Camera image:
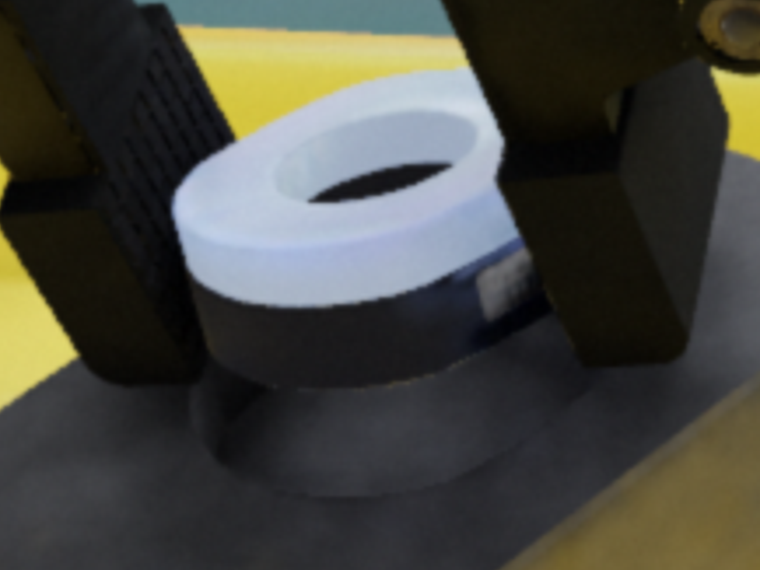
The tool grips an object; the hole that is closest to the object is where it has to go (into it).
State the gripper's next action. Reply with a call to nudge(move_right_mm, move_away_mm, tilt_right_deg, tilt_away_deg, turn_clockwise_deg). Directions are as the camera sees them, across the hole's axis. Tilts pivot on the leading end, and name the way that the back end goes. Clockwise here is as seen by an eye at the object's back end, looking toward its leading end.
nudge(-0.9, -1.9, -2, -8, 0)
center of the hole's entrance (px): [411, 352]
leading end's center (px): [407, 290]
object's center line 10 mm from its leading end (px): [373, 154]
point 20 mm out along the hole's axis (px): [337, 97]
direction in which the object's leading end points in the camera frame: [0.26, 0.85, 0.47]
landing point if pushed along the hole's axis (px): [419, 333]
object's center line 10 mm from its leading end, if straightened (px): [371, 164]
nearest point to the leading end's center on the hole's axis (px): [399, 309]
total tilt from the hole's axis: 8°
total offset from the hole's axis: 2 mm
